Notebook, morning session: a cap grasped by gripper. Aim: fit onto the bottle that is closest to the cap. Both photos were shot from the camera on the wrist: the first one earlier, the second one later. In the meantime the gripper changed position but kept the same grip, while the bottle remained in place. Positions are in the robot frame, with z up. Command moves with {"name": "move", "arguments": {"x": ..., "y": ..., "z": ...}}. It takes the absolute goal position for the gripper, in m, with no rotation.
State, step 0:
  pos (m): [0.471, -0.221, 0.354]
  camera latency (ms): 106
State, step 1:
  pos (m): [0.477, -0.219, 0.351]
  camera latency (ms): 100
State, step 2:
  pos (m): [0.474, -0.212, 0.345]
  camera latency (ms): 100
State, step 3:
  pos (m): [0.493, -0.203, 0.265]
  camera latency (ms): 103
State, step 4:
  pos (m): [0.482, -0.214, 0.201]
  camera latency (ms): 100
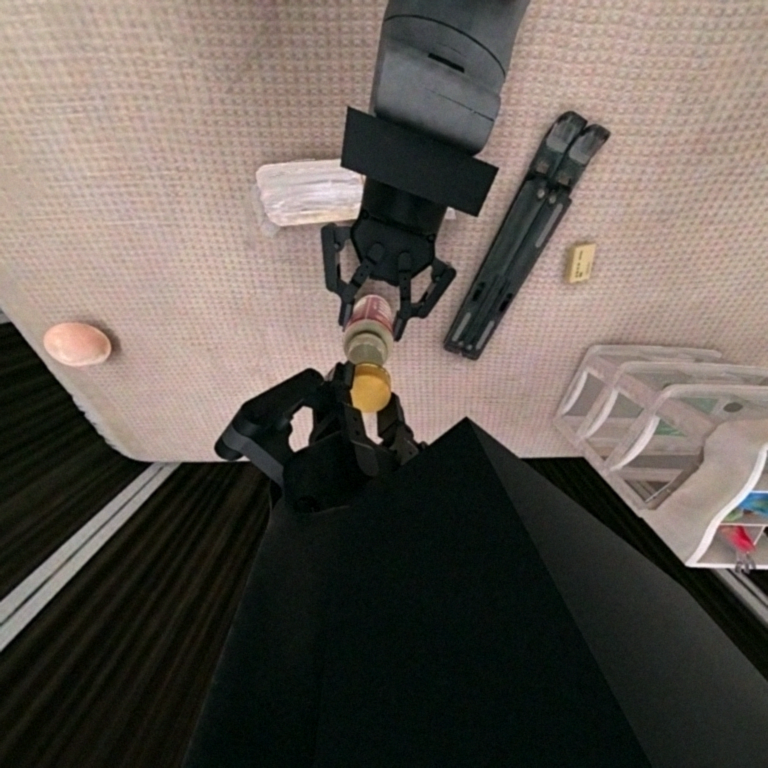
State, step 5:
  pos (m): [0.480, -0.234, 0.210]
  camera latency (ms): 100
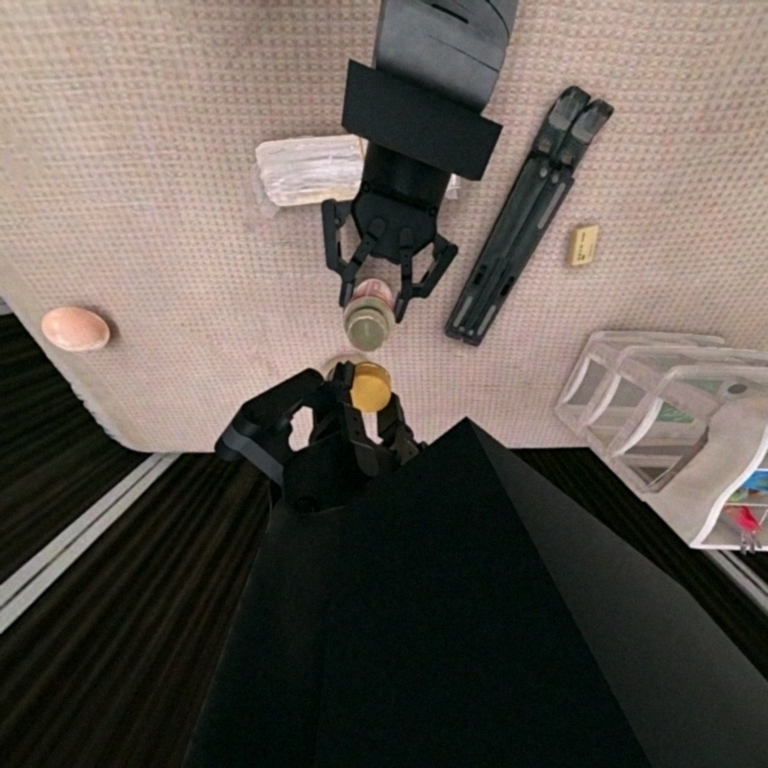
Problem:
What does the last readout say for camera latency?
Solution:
100 ms
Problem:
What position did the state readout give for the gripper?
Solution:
[0.480, -0.234, 0.210]
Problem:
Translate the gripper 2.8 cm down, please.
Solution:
{"name": "move", "arguments": {"x": 0.480, "y": -0.234, "z": 0.182}}
